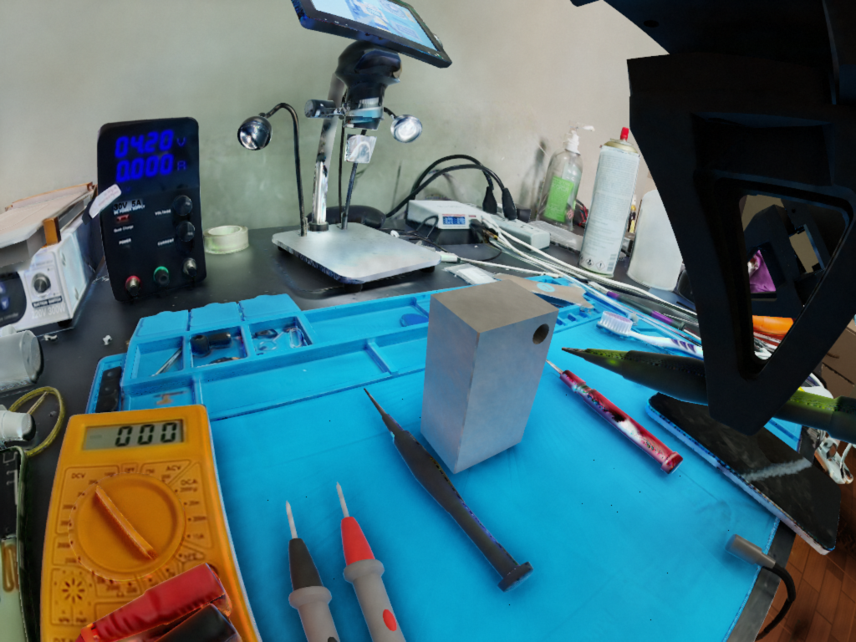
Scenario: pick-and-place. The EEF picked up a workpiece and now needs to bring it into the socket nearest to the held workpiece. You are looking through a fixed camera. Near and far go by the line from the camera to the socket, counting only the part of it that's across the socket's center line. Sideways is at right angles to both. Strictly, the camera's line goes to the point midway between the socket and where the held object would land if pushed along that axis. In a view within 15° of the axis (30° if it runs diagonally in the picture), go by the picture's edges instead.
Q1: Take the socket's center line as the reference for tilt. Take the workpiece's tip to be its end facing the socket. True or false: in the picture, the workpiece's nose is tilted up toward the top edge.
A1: False
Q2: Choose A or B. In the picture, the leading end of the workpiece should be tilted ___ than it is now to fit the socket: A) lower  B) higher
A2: B
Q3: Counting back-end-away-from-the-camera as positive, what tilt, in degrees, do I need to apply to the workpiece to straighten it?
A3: 11 degrees
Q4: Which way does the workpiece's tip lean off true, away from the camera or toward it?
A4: Away
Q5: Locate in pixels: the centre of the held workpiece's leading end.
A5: (562, 348)
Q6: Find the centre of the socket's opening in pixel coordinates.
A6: (541, 334)
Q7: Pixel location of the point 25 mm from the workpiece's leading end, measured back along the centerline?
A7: (621, 363)
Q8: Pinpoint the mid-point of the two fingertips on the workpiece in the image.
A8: (736, 418)
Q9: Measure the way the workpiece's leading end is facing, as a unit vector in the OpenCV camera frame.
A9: [-0.52, -0.14, 0.85]
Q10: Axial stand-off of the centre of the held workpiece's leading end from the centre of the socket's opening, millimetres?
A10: 11.5 mm
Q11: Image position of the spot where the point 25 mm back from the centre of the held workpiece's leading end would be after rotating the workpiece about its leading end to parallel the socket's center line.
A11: (615, 386)
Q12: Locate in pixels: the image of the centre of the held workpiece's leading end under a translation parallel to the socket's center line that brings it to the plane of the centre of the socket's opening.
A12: (540, 333)
